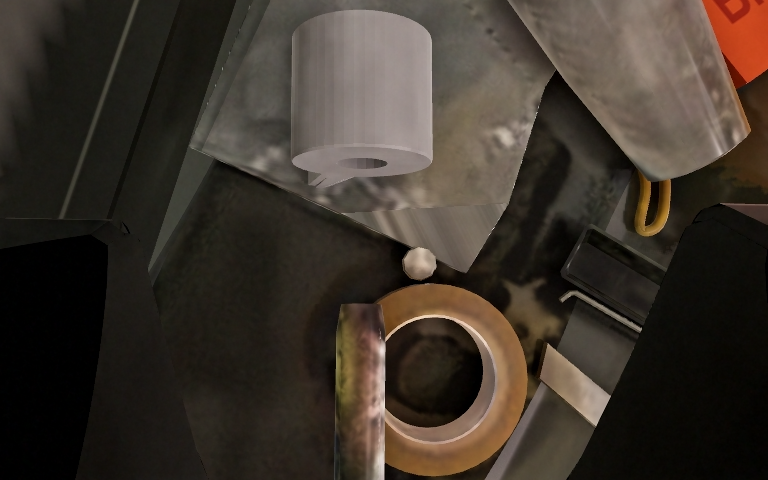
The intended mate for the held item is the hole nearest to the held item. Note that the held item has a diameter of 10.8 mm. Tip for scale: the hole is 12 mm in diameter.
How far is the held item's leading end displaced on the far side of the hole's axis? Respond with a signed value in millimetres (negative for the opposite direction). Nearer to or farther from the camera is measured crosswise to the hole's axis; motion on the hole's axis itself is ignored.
-2.7
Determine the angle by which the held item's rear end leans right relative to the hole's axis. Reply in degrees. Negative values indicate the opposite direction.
-1
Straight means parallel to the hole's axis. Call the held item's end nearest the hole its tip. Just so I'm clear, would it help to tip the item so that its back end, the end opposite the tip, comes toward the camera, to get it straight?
No
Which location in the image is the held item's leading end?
(361, 304)
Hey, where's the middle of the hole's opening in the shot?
(361, 163)
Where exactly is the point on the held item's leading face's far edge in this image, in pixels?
(361, 305)
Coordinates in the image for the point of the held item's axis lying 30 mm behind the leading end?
(359, 446)
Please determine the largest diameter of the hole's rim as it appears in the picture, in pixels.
51 px
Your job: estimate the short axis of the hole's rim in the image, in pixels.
11 px
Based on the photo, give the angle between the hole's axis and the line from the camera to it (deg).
78 deg
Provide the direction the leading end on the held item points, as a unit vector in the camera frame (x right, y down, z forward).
[0.01, -0.99, 0.17]
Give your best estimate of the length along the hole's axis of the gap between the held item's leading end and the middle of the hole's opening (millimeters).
32.3 mm
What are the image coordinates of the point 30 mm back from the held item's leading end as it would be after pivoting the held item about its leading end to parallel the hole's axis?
(361, 443)
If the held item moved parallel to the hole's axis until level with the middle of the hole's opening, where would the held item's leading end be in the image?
(361, 161)
